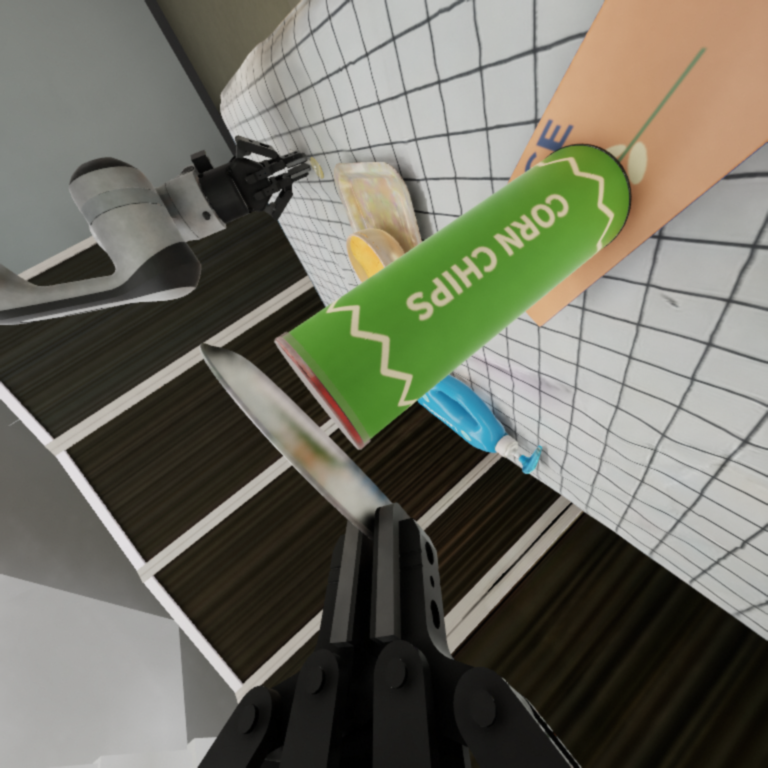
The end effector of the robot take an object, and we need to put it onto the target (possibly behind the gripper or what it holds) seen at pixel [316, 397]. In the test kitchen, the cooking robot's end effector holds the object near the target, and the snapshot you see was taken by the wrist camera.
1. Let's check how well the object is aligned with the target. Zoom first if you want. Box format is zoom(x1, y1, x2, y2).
zoom(140, 250, 500, 610)
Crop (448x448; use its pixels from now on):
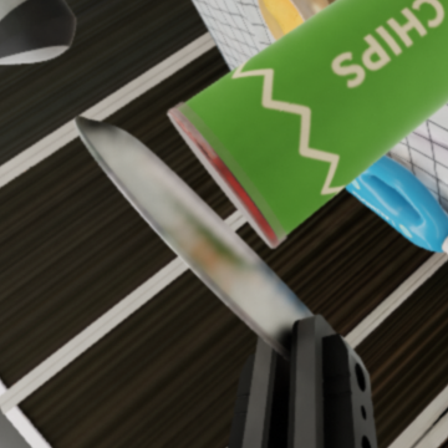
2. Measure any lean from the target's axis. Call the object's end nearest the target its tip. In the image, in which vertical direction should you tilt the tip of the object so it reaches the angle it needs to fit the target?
Down
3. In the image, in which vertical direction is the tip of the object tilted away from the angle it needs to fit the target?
Up
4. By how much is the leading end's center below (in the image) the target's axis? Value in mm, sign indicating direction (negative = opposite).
18
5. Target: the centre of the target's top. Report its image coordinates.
(219, 183)
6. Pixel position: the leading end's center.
(230, 231)
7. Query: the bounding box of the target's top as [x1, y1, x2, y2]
[165, 112, 273, 250]
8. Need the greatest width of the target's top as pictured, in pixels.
175
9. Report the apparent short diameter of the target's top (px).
6
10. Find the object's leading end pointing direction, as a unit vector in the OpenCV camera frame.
[0.69, -0.69, 0.21]
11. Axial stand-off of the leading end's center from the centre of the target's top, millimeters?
8 mm
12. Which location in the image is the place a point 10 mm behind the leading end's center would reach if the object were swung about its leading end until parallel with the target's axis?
(210, 246)
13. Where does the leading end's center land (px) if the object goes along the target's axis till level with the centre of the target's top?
(246, 218)
